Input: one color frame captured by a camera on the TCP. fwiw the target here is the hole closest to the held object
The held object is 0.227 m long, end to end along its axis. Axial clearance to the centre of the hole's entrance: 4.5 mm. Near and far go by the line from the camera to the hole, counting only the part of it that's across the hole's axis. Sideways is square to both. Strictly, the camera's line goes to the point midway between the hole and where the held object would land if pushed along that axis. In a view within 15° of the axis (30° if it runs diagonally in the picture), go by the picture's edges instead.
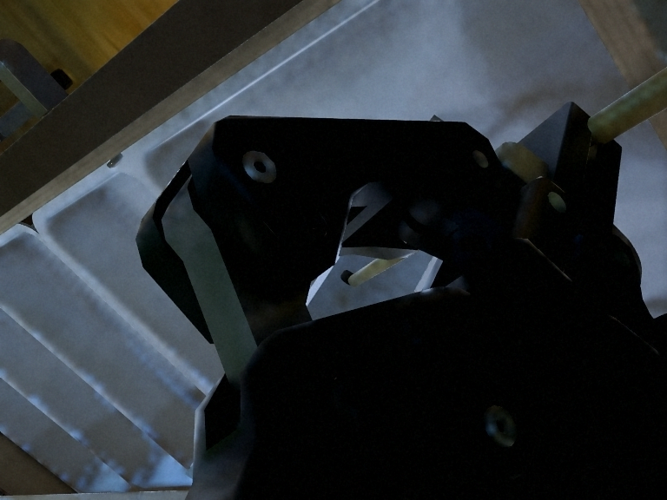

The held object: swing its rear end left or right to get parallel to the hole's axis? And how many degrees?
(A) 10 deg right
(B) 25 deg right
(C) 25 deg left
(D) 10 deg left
D
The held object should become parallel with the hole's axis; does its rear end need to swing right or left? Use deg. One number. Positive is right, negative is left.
-10
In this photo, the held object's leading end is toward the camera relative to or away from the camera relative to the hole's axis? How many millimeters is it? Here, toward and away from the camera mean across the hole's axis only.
toward, 3 mm
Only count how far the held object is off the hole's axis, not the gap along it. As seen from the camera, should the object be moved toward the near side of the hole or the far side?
far
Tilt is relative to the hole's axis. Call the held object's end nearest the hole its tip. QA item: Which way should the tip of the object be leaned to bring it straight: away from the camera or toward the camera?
The tip should be leaned 6° toward the camera.
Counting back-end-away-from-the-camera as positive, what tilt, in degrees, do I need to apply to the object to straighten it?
6 degrees
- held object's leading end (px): (353, 281)
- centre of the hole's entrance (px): (348, 277)
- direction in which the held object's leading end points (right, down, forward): [-0.46, 0.33, 0.83]
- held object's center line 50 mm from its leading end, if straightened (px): (421, 203)
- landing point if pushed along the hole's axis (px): (348, 287)
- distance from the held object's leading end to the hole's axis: 4 mm
